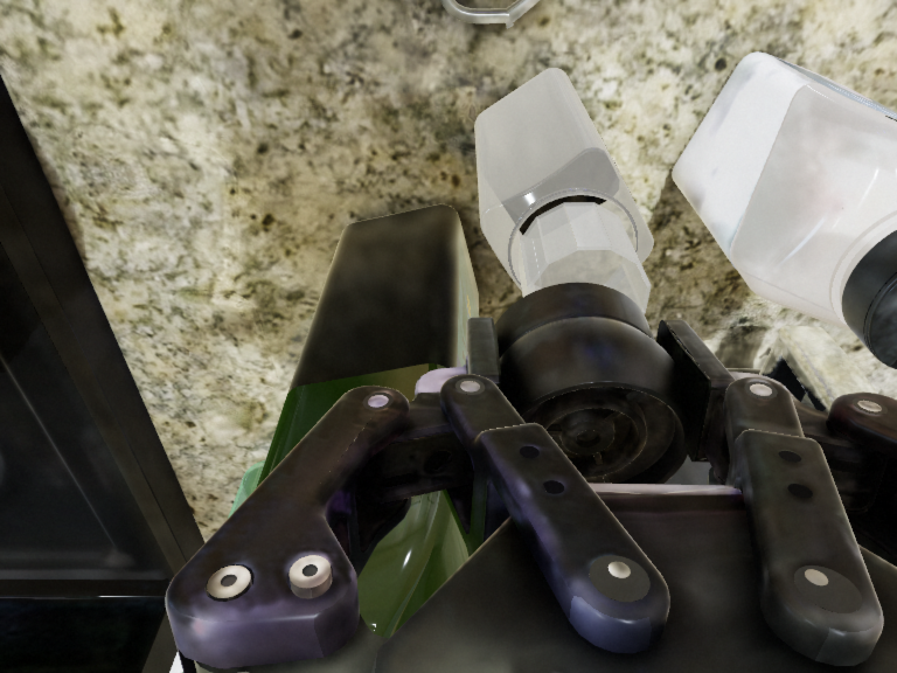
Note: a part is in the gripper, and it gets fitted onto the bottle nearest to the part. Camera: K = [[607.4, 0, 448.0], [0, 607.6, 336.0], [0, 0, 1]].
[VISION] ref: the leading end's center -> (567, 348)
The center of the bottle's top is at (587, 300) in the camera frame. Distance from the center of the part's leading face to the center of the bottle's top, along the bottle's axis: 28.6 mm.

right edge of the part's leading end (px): (649, 328)
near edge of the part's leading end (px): (549, 285)
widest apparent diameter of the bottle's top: 125 px
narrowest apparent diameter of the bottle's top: 99 px
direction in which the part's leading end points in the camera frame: [0.00, -0.63, 0.78]
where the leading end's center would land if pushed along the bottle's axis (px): (555, 295)
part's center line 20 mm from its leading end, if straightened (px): (577, 395)
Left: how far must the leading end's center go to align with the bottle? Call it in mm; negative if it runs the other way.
-10
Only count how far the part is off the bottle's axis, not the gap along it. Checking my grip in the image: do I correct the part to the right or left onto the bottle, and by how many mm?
Right, 10 mm
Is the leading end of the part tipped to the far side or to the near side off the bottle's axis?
near side
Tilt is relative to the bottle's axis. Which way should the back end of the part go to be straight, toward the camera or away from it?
Toward the camera, by 2°.
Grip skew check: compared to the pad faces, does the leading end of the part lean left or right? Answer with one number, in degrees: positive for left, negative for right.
1
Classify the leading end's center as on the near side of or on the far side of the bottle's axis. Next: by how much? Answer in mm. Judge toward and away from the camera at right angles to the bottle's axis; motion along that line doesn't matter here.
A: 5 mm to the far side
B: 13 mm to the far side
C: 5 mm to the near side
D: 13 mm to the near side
C
